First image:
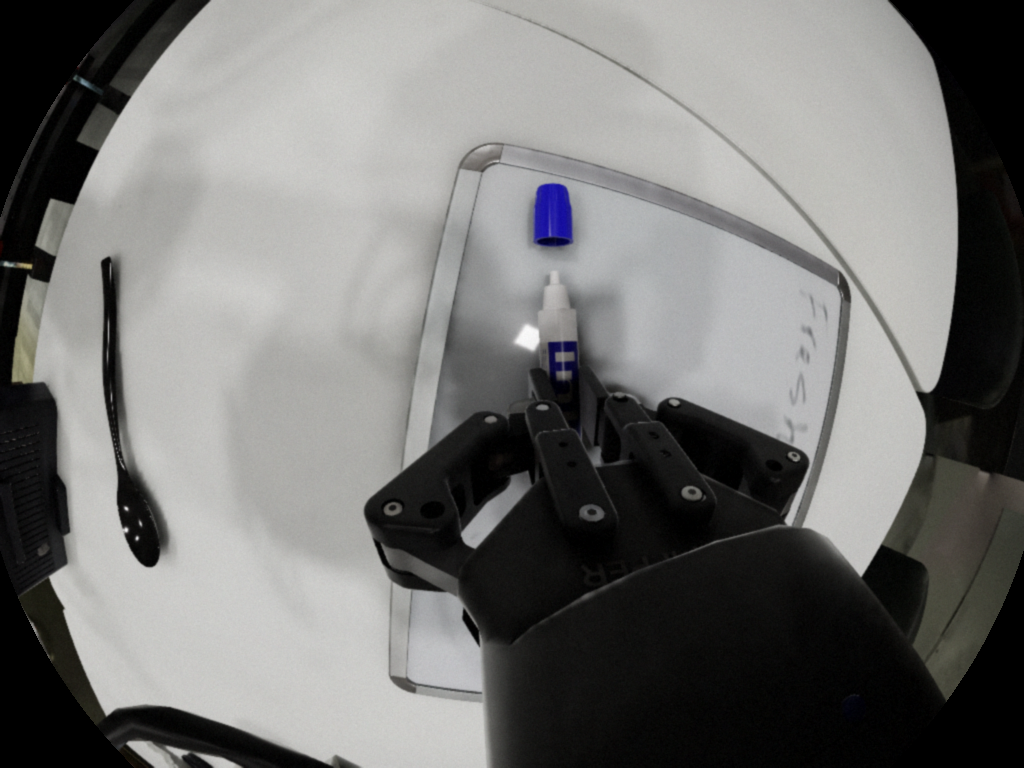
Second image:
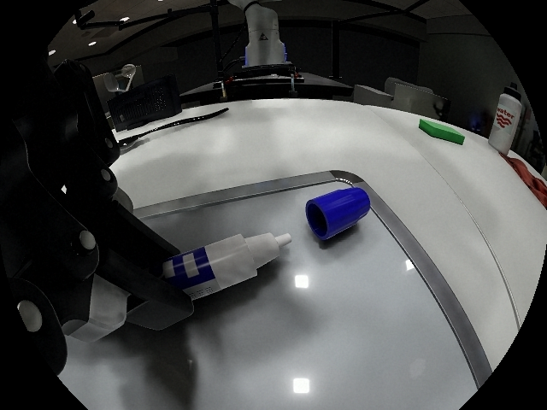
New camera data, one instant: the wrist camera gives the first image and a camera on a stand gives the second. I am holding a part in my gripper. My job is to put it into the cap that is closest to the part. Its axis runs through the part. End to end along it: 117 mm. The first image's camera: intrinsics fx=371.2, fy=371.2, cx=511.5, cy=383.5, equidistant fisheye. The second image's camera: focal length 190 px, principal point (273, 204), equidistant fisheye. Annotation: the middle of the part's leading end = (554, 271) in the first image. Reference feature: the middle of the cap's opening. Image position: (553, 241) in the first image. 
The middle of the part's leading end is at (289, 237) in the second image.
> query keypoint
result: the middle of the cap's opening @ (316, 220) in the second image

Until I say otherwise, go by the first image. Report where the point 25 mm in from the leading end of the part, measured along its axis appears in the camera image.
(557, 325)

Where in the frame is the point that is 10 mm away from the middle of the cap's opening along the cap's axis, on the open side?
(553, 262)

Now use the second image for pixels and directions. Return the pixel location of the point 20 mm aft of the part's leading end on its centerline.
(244, 256)

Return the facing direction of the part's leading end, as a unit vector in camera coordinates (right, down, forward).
[0.89, -0.30, 0.34]

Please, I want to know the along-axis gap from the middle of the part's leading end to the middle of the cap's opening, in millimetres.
13.7

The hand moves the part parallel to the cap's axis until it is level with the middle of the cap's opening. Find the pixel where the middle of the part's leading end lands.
(316, 226)

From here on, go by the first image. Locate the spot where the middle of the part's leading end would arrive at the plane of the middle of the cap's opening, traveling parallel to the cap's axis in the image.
(553, 243)

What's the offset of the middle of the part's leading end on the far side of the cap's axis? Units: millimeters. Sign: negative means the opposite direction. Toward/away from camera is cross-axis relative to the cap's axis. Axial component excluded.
3.1

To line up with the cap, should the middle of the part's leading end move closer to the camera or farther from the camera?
Closer

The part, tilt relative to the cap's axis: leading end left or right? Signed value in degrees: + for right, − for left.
-3

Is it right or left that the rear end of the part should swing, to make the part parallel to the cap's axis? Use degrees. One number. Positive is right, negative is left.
-3

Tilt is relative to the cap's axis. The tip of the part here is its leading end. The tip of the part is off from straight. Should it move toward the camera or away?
toward

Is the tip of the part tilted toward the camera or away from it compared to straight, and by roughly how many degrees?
Away from the camera, 2°

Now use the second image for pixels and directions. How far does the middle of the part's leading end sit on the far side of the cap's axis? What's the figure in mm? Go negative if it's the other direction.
2.0

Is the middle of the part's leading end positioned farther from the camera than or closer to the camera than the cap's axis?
Farther
